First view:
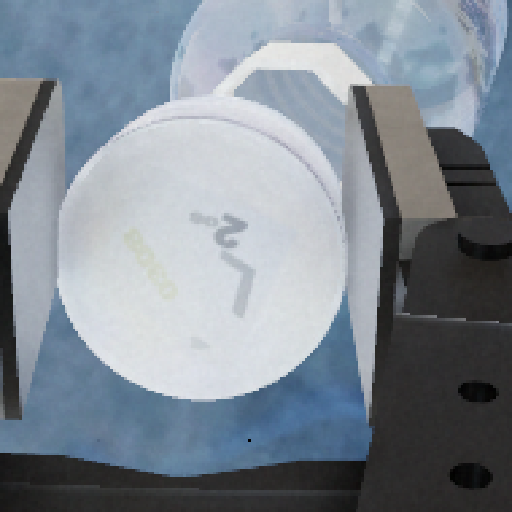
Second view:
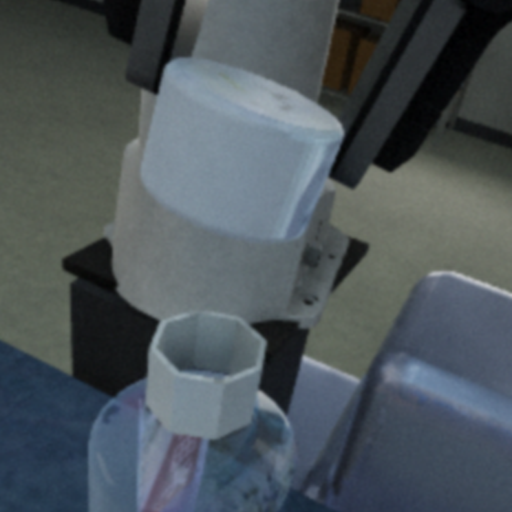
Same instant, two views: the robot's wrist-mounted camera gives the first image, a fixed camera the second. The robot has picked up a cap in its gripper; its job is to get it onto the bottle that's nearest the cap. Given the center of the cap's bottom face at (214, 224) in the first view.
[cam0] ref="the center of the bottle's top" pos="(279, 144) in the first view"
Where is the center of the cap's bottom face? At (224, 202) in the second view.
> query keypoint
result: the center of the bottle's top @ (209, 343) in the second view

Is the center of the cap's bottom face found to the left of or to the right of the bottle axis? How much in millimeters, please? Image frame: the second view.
left, 0.9 mm
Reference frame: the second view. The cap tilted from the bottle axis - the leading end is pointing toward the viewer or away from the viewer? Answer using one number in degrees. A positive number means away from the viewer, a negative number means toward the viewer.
-3
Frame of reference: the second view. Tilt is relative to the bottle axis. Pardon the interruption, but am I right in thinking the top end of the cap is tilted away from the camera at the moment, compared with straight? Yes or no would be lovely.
Yes
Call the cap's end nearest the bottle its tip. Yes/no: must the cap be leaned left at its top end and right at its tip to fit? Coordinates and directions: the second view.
yes
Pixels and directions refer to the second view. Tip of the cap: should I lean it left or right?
Right.
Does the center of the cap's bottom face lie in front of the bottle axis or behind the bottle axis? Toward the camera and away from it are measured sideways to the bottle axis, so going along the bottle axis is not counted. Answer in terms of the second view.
in front
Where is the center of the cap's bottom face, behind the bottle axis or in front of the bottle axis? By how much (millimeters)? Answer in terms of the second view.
in front, 2.6 mm
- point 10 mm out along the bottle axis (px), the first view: (265, 158)
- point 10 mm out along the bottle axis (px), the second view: (214, 308)
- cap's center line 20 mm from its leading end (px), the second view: (257, 101)
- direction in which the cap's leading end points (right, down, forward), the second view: [-0.36, 0.79, 0.50]
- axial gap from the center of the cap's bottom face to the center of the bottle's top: 36.9 mm
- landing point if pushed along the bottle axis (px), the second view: (204, 350)
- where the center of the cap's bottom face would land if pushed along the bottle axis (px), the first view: (274, 161)
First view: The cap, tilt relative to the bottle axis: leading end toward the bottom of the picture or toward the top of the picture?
down
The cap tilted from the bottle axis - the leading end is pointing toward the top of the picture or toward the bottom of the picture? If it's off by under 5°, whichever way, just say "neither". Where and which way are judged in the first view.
neither
